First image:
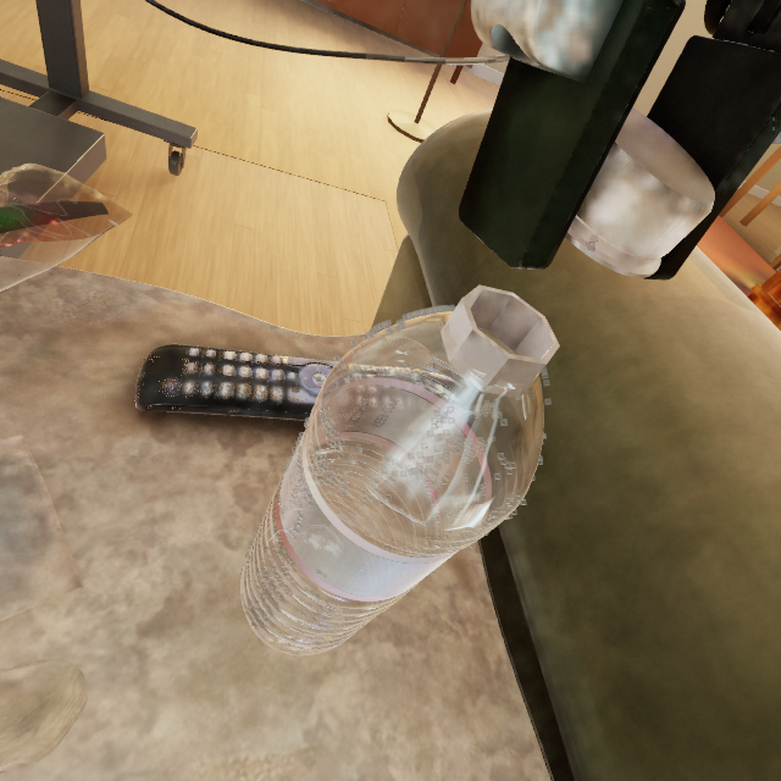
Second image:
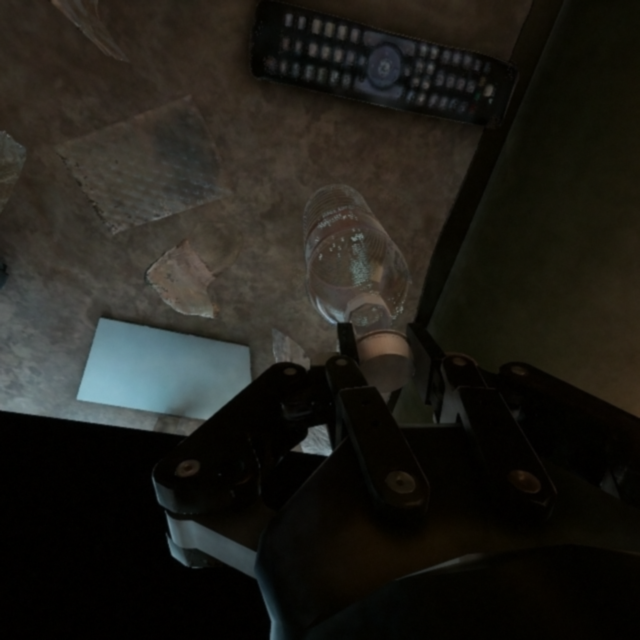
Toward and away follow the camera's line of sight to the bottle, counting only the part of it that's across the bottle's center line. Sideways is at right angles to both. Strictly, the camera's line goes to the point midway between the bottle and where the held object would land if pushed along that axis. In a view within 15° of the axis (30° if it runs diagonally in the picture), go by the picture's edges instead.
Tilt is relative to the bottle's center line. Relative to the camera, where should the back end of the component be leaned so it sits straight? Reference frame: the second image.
Toward the camera
